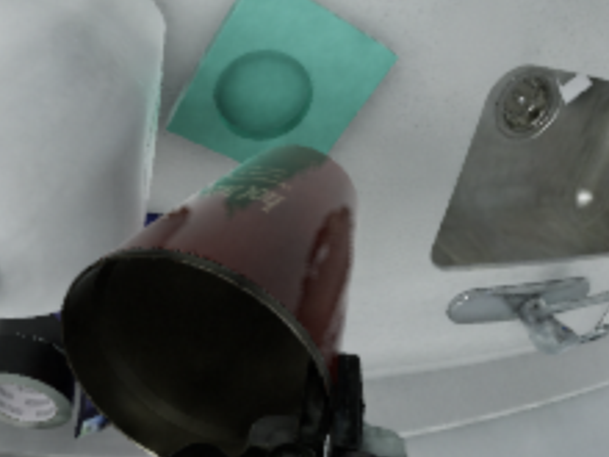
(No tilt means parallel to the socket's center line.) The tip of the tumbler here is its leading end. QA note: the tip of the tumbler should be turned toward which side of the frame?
Left
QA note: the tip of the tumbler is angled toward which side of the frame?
Right
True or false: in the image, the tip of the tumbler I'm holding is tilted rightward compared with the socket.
True
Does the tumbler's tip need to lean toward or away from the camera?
It needs to lean toward the camera.
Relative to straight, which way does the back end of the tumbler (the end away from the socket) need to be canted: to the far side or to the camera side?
Far side
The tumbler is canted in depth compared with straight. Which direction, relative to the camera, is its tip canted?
Away from the camera
